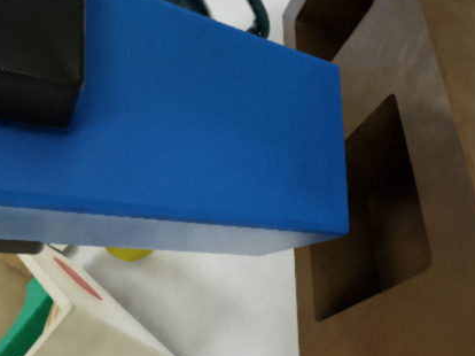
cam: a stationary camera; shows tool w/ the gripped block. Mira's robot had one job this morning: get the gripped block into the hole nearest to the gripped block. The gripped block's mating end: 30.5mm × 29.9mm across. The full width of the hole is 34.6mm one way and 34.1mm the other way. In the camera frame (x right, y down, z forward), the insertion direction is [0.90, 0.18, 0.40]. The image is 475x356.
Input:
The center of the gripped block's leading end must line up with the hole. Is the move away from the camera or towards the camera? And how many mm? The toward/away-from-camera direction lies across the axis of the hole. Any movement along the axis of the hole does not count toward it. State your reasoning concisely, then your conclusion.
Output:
Leading end at (294, 169), hole at (352, 213)
Gap along the axis ≈ 11.6 mm
Pushed straight in, it lands at (346, 182)
Its miss has a component of 13.3 px away from the camera
Scale that way ≈ 2.67 px/mm
Offset = 13.3 / 2.67 = 5.0 mm
Answer: 5.0 mm towards
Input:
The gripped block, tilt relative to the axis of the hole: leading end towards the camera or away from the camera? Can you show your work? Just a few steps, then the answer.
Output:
If it were straight, the gripped block would be seen about 67° from end-on
It's seen about 58° from end-on
Its back end leans 67 - 58 = 9° towards the camera, so its leading end points away from the camera
Answer: Away
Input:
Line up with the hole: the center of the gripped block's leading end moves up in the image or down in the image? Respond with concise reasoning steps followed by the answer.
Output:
Leading end at (294, 169), hole at (352, 213)
Gap along the axis ≈ 11.6 mm
Pushed straight in, it lands at (346, 182)
Its miss has a component of 28.8 px up in the image
Scale that way ≈ 5.13 px/mm
Offset = 28.8 / 5.13 = 5.6 mm
Answer: Down
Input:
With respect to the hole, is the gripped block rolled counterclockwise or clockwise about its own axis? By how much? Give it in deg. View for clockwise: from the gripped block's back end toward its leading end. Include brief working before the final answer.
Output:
Across its leading end, its midline runs from (292, 96) to (296, 248)
Matched to the hole, that would run from (282, 105) to (308, 243)
So it's rolled about 14° clockwise
Answer: 14 degrees clockwise
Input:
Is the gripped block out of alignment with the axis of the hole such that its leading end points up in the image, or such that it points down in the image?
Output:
Up
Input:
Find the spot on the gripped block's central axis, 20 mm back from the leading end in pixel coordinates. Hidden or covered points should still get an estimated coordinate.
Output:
(193, 149)
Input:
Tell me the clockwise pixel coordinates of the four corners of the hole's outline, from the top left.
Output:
(394, 85), (433, 266), (315, 325), (305, 181)
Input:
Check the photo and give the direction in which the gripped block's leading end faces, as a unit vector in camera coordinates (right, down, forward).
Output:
[0.84, 0.10, 0.53]
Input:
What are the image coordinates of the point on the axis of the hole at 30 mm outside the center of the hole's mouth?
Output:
(197, 179)
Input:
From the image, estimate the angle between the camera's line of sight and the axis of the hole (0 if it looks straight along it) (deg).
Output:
58
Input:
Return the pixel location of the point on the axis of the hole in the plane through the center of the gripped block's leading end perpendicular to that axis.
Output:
(298, 201)
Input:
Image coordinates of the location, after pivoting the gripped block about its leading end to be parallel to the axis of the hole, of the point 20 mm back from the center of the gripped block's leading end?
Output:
(190, 143)
